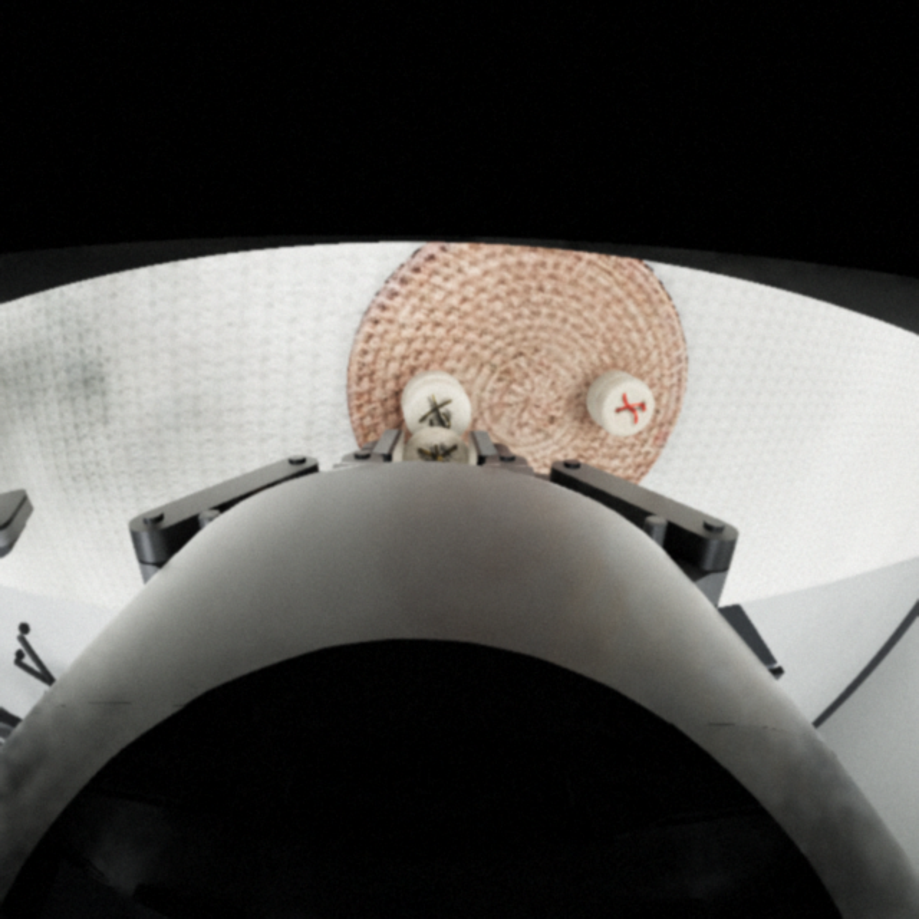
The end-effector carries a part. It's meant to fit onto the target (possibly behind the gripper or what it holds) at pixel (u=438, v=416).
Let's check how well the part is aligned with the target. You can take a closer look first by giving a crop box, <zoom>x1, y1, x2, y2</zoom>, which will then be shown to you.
<zoom>320, 330, 540, 550</zoom>
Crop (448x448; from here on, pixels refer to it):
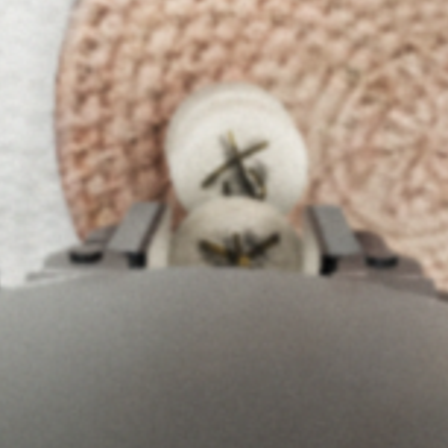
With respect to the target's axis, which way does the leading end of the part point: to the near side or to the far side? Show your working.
If it were straight, the part would be seen about 30° from end-on
It's seen about 16° from end-on
Its tail end leans 30 - 16 = 14° to the near side, so its leading end points to the far side
=> far side
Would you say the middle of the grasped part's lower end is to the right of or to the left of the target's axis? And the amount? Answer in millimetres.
2.8 mm left
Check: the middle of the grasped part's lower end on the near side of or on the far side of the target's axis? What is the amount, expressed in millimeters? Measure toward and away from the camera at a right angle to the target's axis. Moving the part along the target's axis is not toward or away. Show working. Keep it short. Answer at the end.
Leading end at (235,261), target at (240,176)
Gap along the axis ≈ 4.4 mm
Pushed straight on, it lands at (234,250)
Its miss has a component of 72.7 px to the far side
Scale that way ≈ 4.63 px/mm
Offset = 72.7 / 4.63 = 15.7 mm
=> 15.7 mm to the far side
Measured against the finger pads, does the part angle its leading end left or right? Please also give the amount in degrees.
Hard to tell from this view: probably between 22° left and 11° right. A closer look or another angle would help.
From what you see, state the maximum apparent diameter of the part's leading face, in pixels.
134
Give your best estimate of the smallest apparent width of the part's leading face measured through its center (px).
128
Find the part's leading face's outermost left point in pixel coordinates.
(169,268)
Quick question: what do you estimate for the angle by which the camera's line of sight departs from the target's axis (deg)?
25
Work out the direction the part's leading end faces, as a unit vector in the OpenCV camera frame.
[-0.04, -0.29, 0.96]
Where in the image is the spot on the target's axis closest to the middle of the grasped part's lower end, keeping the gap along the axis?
(241,186)
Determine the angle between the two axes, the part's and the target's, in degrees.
14
